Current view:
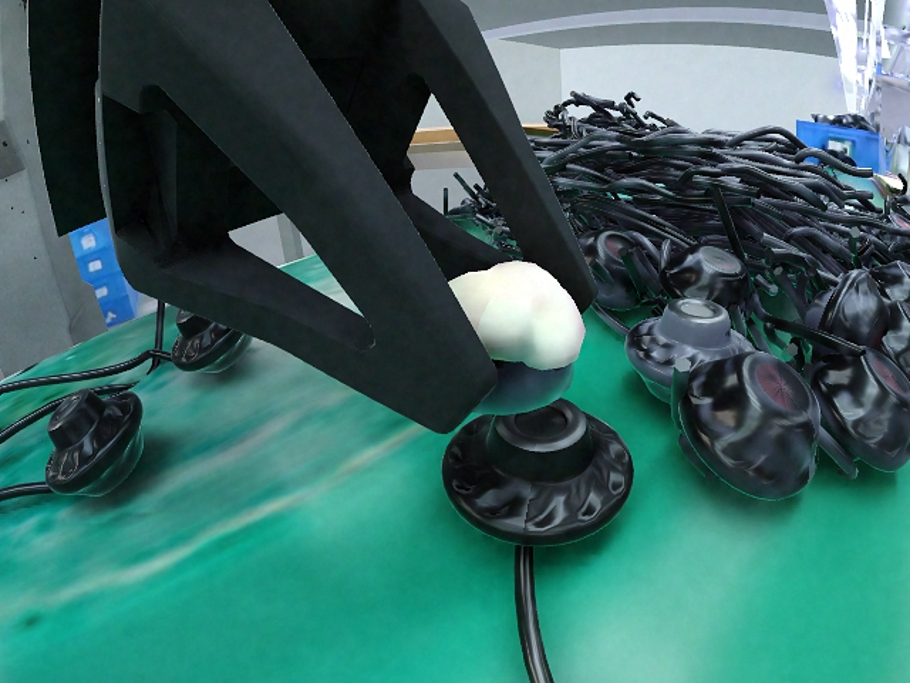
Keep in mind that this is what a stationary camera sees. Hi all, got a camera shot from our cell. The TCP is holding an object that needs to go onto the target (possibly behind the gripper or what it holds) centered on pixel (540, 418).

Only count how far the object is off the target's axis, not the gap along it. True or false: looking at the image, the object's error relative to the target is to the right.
False
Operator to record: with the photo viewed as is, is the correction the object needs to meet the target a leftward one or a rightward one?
Rightward
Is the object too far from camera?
No
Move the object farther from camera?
Yes
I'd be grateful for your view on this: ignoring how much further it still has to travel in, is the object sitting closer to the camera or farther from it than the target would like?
closer
